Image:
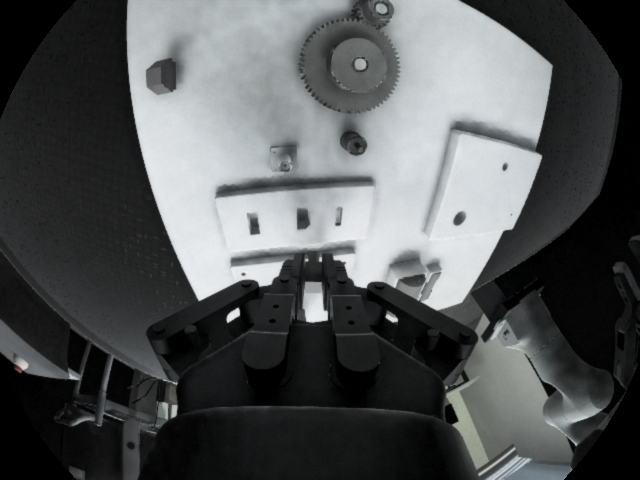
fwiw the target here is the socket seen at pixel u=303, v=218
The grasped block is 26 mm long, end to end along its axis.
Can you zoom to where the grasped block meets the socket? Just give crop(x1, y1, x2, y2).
crop(230, 170, 370, 310)
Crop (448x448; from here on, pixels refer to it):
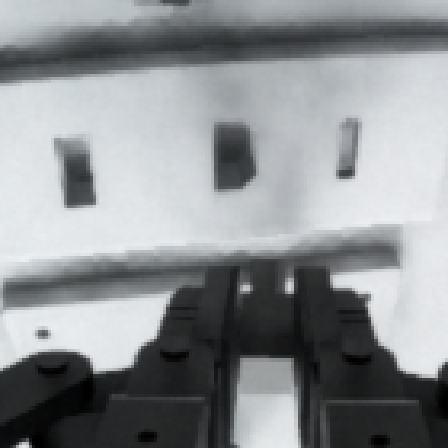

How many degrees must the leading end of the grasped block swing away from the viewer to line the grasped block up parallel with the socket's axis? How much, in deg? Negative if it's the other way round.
15

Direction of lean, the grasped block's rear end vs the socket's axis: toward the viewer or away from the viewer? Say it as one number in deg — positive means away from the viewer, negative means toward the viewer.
15

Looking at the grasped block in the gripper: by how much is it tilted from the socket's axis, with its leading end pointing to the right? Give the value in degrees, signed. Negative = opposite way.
14

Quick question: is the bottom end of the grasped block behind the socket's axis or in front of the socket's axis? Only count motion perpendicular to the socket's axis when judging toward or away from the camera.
Behind

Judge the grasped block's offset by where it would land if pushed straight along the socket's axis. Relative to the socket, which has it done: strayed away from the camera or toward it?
away
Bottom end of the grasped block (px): (268, 277)
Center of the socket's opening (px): (236, 156)
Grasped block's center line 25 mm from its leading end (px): (266, 373)
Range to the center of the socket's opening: 17.5 cm
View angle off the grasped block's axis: 60 degrees
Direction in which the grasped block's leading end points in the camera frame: [0.01, -0.83, 0.57]
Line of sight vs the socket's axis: 34 degrees
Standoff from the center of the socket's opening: 15 mm
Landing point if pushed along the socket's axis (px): (258, 238)
